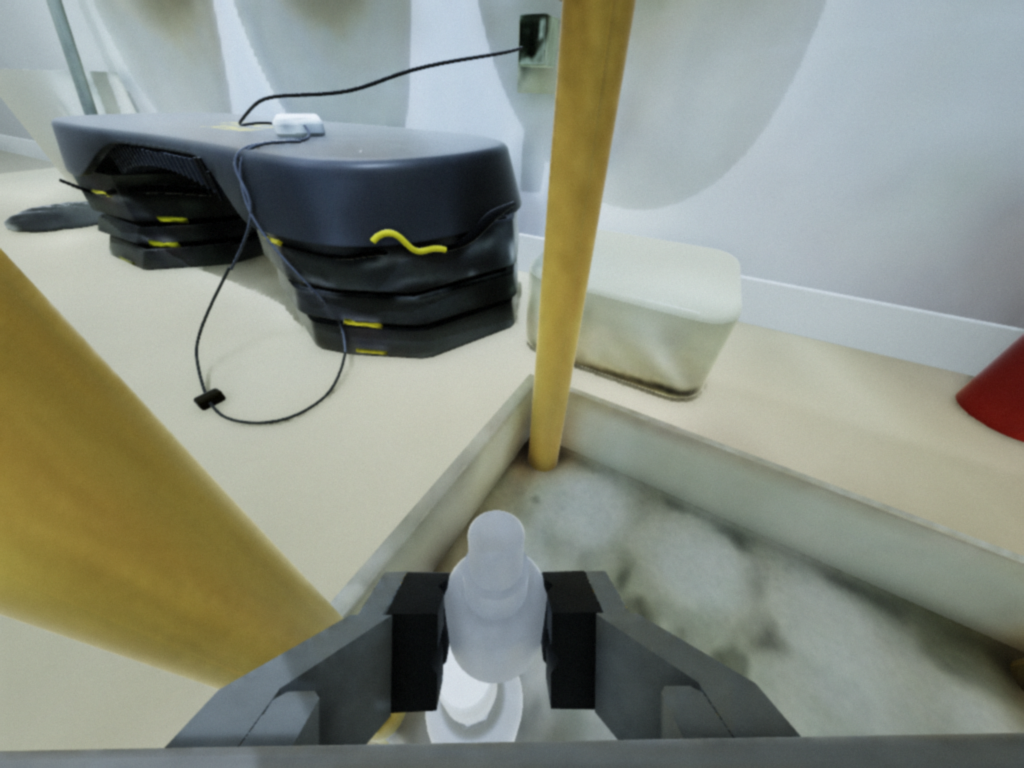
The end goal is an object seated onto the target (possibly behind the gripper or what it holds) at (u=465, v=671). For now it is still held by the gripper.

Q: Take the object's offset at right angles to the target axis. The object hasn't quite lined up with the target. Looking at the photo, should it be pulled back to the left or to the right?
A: It should be pulled back to the left.

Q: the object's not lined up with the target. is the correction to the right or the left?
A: to the left

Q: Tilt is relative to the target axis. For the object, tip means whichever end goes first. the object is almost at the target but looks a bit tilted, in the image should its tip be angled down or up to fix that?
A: its tip should be angled up.

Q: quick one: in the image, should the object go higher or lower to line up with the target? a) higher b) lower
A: b
